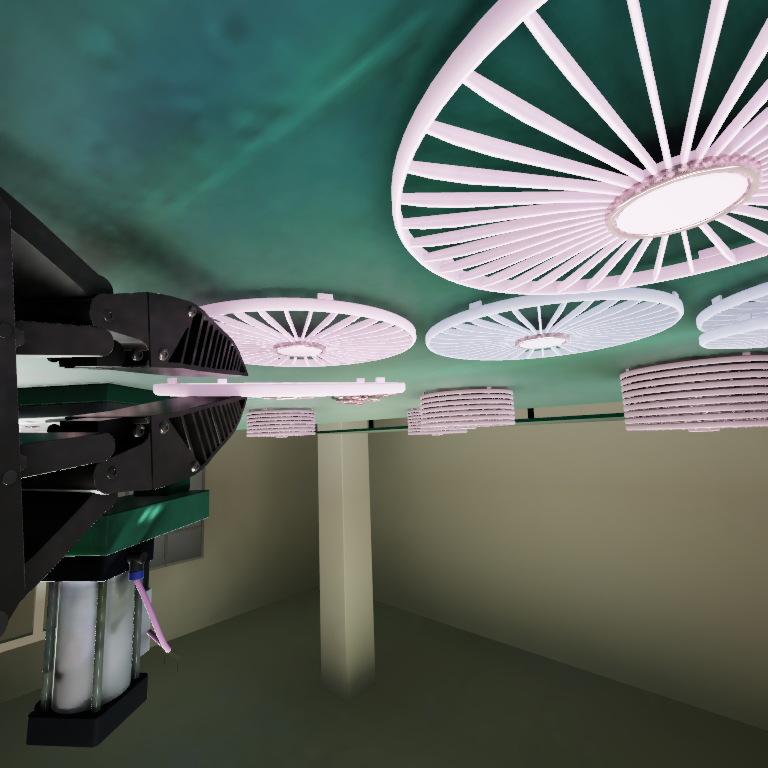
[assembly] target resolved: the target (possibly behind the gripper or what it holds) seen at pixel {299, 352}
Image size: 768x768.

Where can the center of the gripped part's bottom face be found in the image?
[288, 378]
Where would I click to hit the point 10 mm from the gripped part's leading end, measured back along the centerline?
[288, 394]
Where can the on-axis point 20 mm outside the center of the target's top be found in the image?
[300, 385]
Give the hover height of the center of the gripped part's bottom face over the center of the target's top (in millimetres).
15 mm
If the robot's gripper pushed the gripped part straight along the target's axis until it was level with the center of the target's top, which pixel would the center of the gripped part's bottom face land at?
[287, 353]
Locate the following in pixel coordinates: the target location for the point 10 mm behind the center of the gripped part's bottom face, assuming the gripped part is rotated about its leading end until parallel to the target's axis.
[288, 394]
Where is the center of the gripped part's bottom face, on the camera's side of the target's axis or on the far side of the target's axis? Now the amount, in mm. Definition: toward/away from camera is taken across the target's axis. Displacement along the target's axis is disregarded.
Hard to tell from this view: probably between 8 mm to the camera's side and 5 mm to the far side. I'd look again from closer, or from another side.
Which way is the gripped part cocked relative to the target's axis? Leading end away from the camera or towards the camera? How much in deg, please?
Towards, 8°
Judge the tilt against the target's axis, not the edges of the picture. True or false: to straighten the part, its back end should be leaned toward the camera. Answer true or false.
true
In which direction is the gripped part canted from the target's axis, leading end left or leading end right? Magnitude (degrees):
0°
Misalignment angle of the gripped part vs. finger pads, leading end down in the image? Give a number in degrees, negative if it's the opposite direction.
-89
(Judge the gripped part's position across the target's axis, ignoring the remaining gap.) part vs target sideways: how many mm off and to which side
7 mm, left
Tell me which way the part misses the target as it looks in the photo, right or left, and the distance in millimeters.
Left, 7 millimeters
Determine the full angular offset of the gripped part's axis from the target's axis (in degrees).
8°
